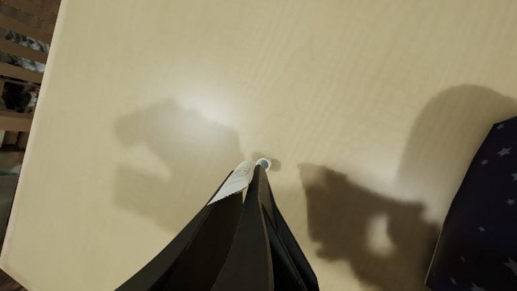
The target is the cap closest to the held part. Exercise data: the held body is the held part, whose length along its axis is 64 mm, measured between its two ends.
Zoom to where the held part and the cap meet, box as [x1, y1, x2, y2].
[210, 100, 310, 200]
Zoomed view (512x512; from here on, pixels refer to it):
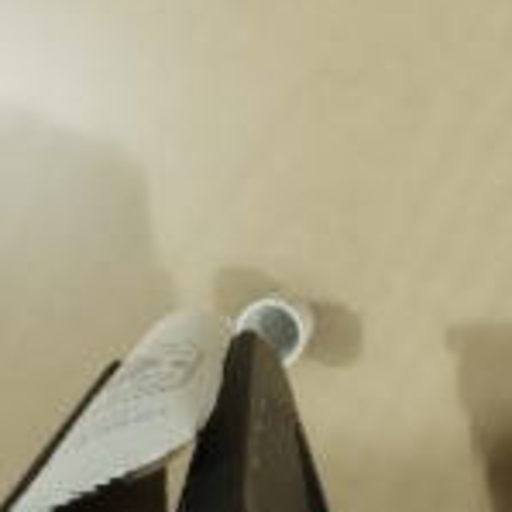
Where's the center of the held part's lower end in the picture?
(219, 333)
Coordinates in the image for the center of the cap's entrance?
(269, 334)
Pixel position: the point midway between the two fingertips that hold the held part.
(189, 357)
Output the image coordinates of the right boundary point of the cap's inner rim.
(299, 335)
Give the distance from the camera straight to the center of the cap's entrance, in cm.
19.9 cm
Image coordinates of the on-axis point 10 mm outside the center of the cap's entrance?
(260, 341)
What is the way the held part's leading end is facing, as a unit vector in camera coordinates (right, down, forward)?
[0.19, -0.14, 0.97]
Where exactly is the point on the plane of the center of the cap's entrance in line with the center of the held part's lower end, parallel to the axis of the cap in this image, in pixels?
(269, 301)
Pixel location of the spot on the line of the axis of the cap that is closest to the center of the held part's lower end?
(219, 375)
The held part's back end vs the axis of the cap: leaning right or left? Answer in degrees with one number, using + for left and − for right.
-1
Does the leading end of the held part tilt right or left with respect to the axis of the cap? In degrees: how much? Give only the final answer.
1° left
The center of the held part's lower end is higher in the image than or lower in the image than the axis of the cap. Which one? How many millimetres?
7.0 mm higher
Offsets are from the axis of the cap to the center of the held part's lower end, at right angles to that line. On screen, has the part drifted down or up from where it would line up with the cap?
Up
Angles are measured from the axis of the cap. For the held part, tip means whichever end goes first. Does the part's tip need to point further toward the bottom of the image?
Yes
